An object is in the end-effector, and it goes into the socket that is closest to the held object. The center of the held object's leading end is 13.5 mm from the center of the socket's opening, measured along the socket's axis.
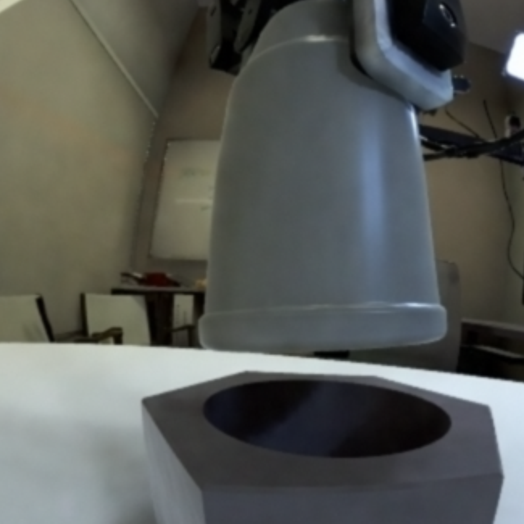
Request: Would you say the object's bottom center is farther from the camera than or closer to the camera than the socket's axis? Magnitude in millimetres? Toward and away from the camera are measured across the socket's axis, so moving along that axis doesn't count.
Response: closer, 4.0 mm
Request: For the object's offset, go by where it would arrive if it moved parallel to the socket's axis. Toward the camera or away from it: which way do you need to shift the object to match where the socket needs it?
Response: Away
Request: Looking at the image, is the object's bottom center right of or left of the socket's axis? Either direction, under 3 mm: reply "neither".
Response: neither
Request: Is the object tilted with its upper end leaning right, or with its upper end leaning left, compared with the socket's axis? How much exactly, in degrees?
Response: left, 6°
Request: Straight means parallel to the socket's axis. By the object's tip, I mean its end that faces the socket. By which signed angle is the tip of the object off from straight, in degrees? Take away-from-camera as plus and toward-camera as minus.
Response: -3°
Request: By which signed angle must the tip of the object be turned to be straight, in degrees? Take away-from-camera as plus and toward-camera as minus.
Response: +3°
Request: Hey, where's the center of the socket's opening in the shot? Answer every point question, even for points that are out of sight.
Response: (327, 406)
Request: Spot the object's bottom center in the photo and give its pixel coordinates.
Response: (323, 341)
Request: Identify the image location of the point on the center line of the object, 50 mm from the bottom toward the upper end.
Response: (320, 101)
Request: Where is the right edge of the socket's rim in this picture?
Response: (445, 411)
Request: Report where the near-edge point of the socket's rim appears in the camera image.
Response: (326, 457)
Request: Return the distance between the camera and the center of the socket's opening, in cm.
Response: 7.4 cm
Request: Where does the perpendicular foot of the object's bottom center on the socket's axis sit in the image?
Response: (331, 340)
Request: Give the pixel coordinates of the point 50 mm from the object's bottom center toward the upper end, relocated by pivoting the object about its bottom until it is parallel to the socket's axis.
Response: (348, 96)
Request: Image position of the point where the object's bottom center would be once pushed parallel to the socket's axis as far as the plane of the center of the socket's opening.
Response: (319, 412)
